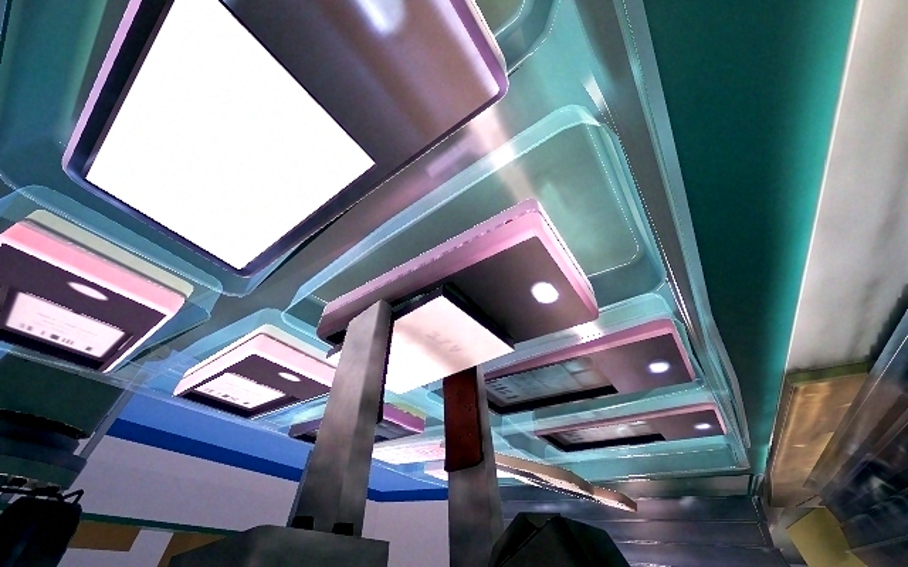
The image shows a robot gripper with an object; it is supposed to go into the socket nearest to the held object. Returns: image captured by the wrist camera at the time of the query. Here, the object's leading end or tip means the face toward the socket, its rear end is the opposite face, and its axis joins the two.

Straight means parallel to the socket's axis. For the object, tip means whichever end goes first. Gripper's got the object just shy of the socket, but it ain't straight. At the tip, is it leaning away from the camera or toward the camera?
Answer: Away
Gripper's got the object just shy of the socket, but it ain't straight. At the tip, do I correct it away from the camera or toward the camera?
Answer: Toward
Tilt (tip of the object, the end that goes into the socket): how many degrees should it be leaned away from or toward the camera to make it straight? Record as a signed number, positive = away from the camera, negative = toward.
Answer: -1.7°
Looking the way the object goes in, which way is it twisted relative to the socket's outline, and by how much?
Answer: Counterclockwise, 5.1°
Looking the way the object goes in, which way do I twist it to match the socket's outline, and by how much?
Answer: Clockwise, 5.1°
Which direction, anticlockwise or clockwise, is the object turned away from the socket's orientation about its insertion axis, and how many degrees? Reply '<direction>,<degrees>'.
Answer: anticlockwise,5.1
